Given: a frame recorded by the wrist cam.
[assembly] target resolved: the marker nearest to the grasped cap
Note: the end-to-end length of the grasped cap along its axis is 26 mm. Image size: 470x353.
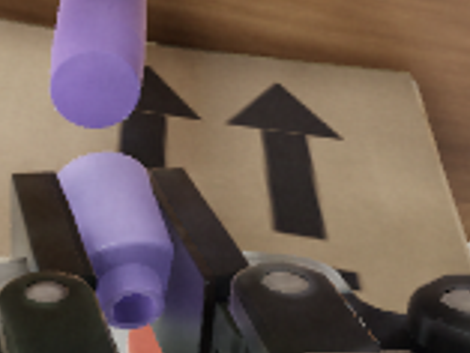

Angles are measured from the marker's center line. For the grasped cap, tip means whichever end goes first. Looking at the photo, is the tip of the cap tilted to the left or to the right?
To the left.

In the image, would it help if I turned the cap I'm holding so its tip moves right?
Yes

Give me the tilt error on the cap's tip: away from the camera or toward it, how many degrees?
Toward the camera, 7°

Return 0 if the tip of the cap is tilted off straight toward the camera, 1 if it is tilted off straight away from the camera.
0

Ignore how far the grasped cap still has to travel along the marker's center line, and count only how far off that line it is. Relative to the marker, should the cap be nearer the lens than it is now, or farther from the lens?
Nearer

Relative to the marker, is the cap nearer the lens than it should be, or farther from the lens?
Farther

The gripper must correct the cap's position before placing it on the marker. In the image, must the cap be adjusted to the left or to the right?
To the left

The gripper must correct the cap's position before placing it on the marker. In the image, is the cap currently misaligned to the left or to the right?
To the right
